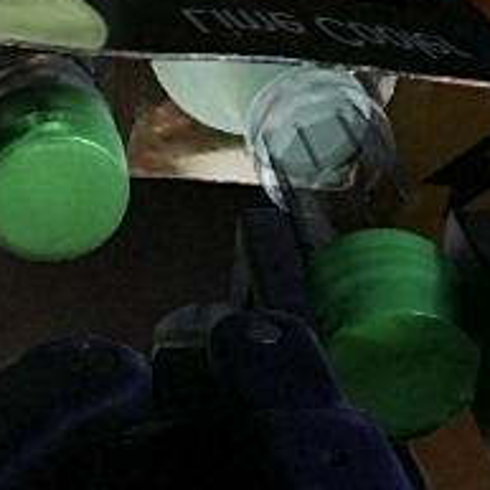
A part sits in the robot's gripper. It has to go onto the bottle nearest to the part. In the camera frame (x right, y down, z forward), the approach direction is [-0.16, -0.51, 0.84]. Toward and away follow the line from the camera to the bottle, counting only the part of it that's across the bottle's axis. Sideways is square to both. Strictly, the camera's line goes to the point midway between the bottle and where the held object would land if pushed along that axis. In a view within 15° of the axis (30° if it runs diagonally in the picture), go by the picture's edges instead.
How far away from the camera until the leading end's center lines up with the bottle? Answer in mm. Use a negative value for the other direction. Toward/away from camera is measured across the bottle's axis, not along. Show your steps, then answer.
Leading end at (370, 295), bottle at (351, 203)
Gap along the axis ≈ 30.6 mm
Pushed straight on, it lands at (311, 181)
Its miss has a component of 38.1 px towards the camera
Scale that way ≈ 4.73 px/mm
Offset = 38.1 / 4.73 = 8.1 mm
So: 8.1

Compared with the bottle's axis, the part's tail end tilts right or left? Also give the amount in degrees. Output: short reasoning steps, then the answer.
Leading end at (370, 295)
10 mm back along its center line: (382, 344)
If it were straight, that would be at (393, 341)
The difference has a component of 11.4 px left
At about 7.35 px/mm, that's 11.4 / 7.35 = 1.6 mm
Its tail end leans asin(1.6 / 10) = 9° that way, so its leading end points right
So: Left, 9 deg

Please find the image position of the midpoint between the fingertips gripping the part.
(365, 272)

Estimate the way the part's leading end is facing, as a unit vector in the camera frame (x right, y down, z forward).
[-0.01, -0.55, 0.83]

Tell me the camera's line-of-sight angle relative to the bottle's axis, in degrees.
39 deg
